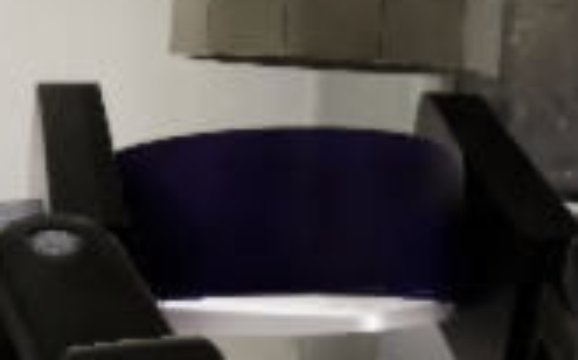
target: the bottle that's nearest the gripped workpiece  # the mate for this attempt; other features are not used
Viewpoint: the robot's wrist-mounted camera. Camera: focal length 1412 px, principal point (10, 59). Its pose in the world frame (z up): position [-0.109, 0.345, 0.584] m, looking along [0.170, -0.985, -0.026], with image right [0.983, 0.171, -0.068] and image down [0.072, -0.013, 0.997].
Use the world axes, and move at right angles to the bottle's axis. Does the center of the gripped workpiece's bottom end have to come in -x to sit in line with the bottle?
No
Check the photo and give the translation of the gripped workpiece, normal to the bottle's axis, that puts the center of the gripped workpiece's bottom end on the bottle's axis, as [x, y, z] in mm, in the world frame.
[4.3, 4.5, 0.0]
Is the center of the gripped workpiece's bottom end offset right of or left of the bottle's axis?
Left
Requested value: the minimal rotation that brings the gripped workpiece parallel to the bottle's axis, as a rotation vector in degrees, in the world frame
[15, 0, 0]
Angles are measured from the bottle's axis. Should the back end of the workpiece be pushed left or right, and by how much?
Left, 6°
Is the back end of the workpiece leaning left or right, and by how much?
Right, 6°
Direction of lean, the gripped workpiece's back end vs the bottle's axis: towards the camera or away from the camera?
Towards
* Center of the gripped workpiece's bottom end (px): (271, 165)
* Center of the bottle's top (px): (330, 65)
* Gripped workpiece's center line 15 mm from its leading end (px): (275, 299)
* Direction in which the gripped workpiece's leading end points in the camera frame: [0.02, -0.96, 0.29]
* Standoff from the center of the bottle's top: 11.5 mm
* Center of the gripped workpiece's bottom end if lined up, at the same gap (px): (323, 170)
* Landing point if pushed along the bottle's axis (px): (277, 63)
